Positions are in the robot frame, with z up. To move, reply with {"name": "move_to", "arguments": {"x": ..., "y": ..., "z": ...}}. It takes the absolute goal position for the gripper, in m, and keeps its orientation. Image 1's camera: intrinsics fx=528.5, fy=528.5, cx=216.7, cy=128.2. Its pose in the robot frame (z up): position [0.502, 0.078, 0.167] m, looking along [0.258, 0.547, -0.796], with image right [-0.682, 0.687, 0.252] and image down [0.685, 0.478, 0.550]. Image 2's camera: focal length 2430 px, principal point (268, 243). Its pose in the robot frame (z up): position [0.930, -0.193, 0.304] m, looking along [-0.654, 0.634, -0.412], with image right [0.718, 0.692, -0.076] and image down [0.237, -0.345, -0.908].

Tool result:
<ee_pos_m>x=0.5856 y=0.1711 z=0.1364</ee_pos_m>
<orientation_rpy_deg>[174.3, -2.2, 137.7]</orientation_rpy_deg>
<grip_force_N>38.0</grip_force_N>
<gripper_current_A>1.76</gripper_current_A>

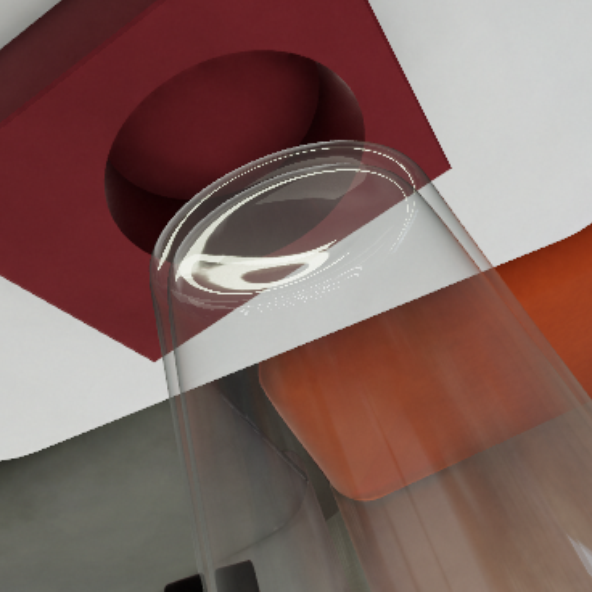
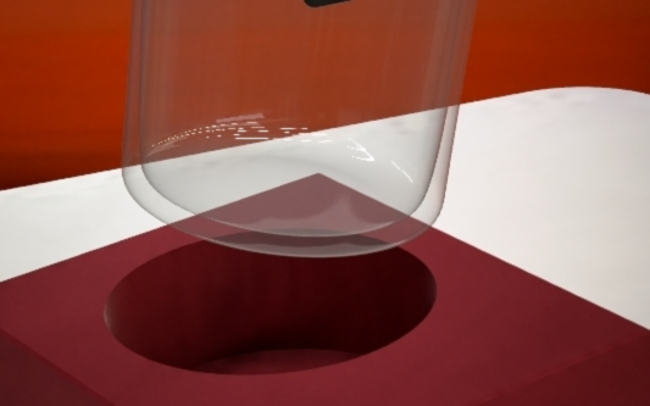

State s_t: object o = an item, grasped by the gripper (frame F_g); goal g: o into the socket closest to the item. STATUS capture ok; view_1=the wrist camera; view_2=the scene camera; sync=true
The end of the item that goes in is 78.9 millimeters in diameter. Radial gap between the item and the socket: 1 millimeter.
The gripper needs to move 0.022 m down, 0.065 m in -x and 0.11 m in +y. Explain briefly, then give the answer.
Now at x=0.5856 y=0.1711 z=0.1364
Move by x=-0.0650 y=0.1100 z=-0.0220
x: 0.5856 - 0.0650 = 0.5206
y: 0.1711 + 0.1100 = 0.2811
z: 0.1364 - 0.0220 = 0.1144
Answer: {"name": "move_to", "arguments": {"x": 0.5206, "y": 0.2811, "z": 0.1144}}
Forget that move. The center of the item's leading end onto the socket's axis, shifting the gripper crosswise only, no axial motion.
{"name": "move_to", "arguments": {"x": 0.5870, "y": 0.1635, "z": 0.1364}}
